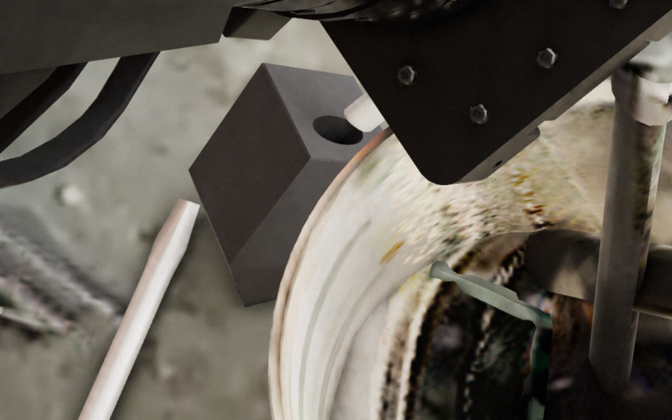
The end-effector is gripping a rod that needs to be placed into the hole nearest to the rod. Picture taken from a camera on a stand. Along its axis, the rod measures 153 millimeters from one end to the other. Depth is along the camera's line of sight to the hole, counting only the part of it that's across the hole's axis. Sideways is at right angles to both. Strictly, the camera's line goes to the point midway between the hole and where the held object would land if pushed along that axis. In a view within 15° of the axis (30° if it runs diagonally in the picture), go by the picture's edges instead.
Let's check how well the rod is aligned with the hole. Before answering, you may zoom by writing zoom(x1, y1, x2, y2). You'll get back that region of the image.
zoom(290, 90, 400, 200)
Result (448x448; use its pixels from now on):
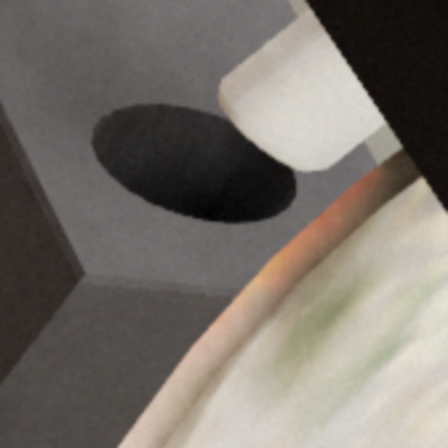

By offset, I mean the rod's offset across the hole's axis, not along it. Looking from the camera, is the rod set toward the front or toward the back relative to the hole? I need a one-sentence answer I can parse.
It is set toward the front.

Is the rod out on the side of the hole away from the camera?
No

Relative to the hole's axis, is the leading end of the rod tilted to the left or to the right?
Left

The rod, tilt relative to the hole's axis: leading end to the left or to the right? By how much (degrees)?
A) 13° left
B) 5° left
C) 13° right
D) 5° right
A

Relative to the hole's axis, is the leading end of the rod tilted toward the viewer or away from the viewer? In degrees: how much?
15° toward

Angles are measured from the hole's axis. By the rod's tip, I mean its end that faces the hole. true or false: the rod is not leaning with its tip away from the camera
true

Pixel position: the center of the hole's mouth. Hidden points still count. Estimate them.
x=195, y=163

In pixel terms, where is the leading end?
x=266, y=131

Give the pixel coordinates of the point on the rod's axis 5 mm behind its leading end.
x=324, y=85

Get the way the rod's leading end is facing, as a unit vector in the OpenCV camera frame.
[-0.75, 0.58, 0.33]

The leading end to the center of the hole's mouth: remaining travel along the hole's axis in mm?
7 mm

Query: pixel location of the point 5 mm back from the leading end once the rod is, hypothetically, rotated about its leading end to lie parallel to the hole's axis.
x=307, y=78

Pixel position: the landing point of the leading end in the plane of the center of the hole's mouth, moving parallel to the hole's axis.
x=214, y=199
